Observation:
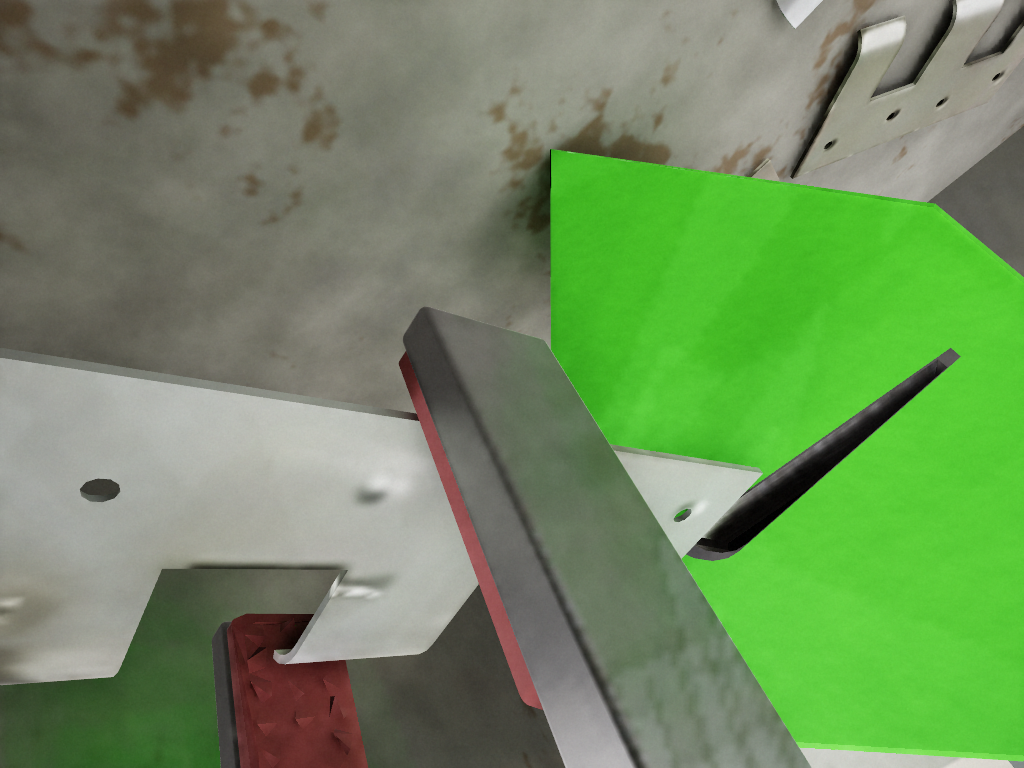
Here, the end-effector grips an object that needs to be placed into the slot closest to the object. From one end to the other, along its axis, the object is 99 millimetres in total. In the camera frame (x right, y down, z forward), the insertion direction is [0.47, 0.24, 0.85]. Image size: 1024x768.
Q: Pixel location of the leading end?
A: (664, 569)
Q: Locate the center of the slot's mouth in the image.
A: (818, 468)
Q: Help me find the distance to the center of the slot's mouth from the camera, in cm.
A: 13.8 cm
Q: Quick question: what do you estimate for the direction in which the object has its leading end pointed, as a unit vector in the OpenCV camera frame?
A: [0.79, 0.16, 0.59]
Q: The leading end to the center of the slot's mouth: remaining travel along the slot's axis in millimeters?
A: Can't tell exactly when looking along the axis: about 7 to 22 mm. A look from the side would help.
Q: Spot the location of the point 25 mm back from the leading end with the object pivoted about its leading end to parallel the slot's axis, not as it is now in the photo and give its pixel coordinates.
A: (616, 567)
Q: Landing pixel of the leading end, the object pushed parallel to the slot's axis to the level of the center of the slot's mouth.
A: (680, 570)
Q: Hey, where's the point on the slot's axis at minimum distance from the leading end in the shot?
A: (812, 459)
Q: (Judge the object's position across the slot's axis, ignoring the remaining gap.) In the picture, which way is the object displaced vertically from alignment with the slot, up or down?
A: Down
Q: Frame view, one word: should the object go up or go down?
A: up
